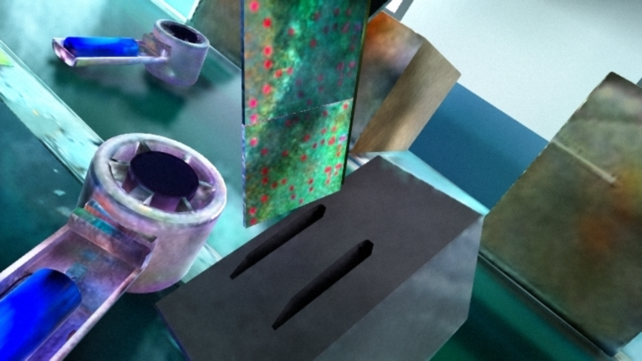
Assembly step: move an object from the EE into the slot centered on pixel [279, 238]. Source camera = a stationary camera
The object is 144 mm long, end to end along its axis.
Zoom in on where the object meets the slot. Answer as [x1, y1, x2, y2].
[130, 0, 490, 360]
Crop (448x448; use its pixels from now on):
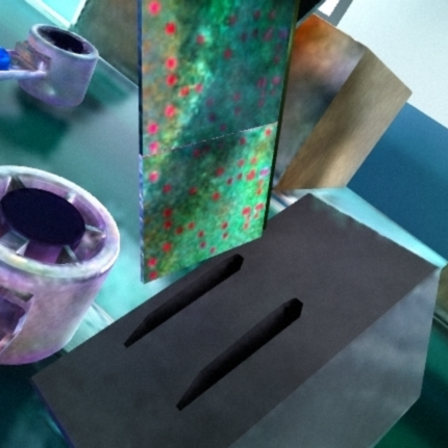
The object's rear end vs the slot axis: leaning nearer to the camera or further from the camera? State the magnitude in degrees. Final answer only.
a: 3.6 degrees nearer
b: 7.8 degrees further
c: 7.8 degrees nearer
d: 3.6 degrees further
d
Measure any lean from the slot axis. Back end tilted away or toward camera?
away
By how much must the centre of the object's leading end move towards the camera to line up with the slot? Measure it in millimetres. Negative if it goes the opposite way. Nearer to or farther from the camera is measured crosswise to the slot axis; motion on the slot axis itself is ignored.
0.3
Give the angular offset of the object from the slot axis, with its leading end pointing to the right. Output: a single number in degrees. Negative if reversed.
-14.1
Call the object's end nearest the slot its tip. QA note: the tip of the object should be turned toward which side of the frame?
Right
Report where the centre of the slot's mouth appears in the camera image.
(185, 296)
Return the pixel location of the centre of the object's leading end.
(207, 252)
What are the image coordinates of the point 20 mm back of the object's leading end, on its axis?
(213, 171)
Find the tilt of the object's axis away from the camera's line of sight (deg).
52.3
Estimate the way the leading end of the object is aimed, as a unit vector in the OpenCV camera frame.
[-0.09, 0.82, 0.57]
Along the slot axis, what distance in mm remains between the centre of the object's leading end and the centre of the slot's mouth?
11.4 mm
